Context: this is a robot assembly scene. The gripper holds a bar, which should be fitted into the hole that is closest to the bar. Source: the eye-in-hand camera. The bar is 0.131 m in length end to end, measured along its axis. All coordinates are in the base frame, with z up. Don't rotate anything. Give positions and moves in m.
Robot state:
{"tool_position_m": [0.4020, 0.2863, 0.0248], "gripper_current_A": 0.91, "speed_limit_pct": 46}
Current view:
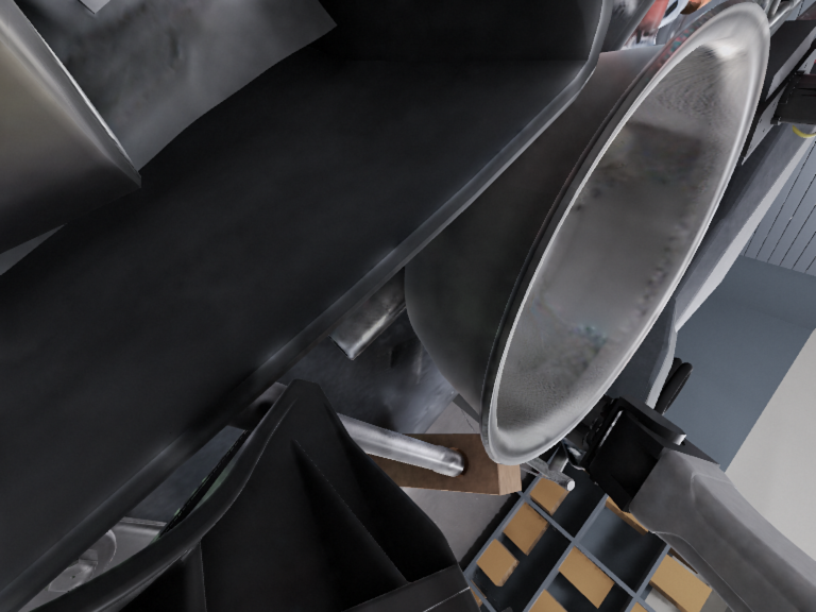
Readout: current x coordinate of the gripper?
0.4020 m
